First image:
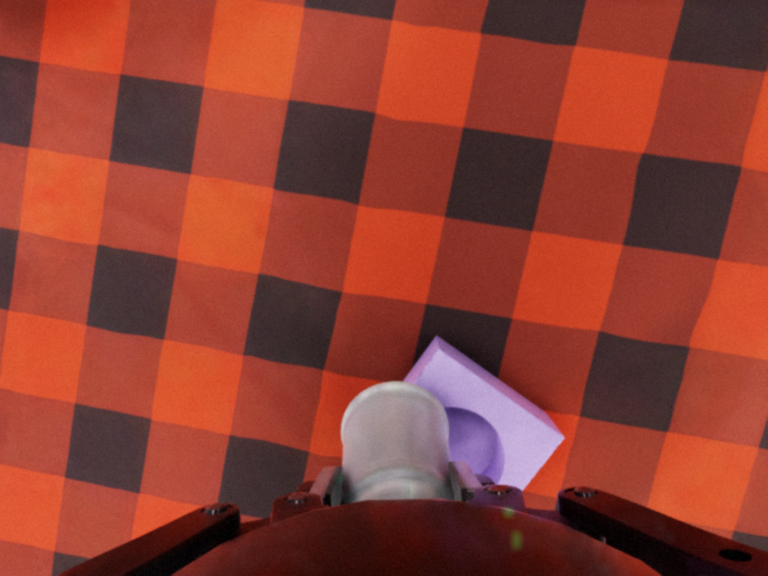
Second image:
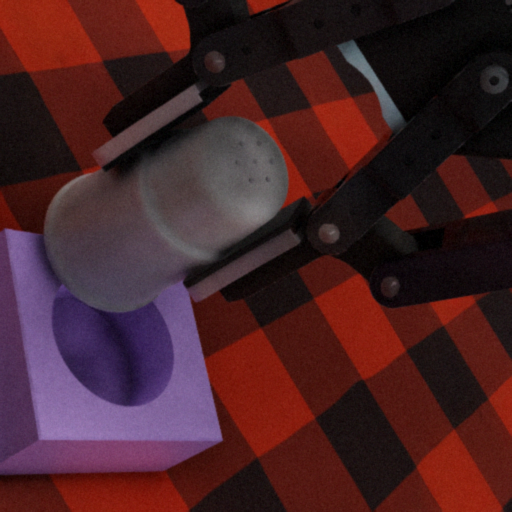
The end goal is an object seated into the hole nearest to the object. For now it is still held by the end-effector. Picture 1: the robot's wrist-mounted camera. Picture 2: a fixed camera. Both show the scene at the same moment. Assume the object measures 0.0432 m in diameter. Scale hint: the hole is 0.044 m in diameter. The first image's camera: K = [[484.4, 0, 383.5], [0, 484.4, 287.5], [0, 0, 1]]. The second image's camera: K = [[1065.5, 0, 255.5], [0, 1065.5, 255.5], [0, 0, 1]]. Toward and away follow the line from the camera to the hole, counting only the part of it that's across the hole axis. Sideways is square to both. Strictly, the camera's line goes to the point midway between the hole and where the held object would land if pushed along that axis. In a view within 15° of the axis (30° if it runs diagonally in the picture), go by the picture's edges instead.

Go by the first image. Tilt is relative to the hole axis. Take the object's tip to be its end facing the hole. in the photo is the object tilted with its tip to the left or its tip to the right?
left
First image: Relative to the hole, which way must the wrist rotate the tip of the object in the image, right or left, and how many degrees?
Right, 4 degrees
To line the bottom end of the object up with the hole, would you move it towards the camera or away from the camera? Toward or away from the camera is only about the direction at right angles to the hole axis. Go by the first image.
away
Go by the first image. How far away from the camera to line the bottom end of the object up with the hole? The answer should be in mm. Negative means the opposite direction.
15
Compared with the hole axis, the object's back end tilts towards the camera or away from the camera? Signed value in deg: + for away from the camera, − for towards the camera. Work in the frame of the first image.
13
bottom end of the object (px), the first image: (394, 427)
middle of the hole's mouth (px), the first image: (451, 458)
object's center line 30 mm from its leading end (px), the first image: (397, 478)
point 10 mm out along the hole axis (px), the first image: (452, 469)
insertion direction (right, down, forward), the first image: [0.08, -0.09, 0.99]
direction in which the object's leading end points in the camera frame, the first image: [-0.01, -0.31, 0.95]
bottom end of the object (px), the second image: (108, 243)
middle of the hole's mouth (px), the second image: (115, 336)
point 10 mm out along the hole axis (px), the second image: (136, 322)
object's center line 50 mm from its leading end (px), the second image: (203, 190)
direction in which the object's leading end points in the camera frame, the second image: [-0.61, 0.27, 0.75]
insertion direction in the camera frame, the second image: [-0.68, 0.44, 0.59]
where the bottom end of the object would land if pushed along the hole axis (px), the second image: (95, 252)
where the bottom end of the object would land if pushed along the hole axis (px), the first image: (395, 422)
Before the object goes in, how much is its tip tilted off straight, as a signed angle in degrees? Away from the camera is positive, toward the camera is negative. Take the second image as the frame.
+13°
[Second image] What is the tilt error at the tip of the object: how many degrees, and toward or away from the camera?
13° away from the camera
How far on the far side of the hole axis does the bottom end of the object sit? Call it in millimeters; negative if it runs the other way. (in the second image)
14
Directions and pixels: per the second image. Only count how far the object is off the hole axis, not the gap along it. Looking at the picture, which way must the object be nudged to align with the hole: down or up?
Down
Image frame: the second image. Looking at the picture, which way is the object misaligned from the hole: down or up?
Up
